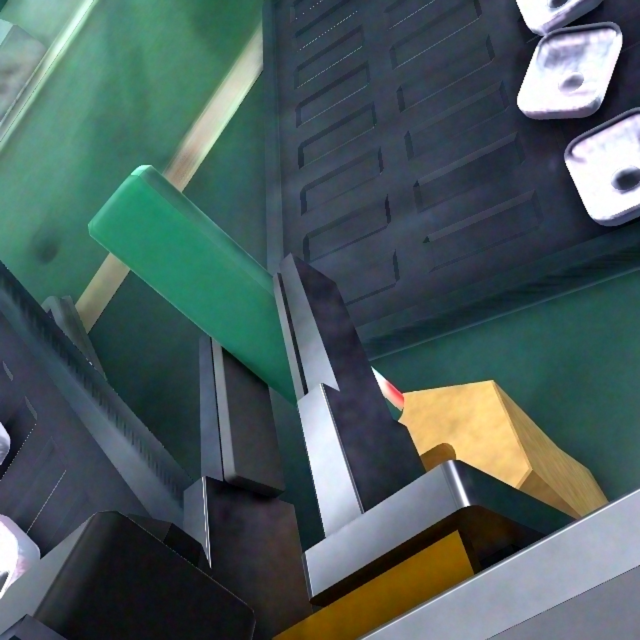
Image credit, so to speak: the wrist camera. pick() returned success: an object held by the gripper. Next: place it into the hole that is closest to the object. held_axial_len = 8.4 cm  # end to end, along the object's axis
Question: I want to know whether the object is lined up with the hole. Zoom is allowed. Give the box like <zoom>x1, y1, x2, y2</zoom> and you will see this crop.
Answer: <zoom>110, 200, 470, 560</zoom>
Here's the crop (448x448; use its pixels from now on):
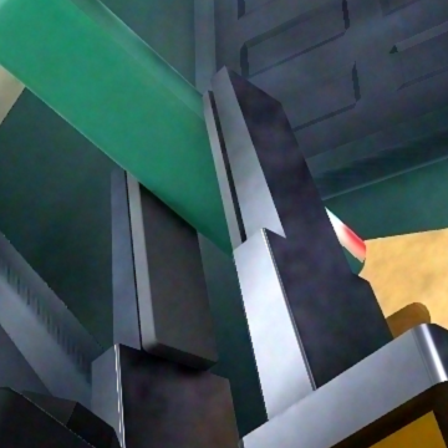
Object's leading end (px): (332, 281)
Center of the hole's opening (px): (388, 337)
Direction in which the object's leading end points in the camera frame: [0.71, 0.65, 0.29]
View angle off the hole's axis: 46.0°
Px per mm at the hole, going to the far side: 3.3
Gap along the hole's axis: 21.7 mm
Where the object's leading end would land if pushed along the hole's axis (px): (393, 331)
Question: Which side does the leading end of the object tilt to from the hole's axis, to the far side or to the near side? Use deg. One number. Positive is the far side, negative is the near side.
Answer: -11.0
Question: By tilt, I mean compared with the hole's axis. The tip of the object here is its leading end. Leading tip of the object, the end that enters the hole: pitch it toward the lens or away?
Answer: Away
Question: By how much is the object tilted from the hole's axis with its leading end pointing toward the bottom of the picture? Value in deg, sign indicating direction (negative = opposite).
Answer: 1.5
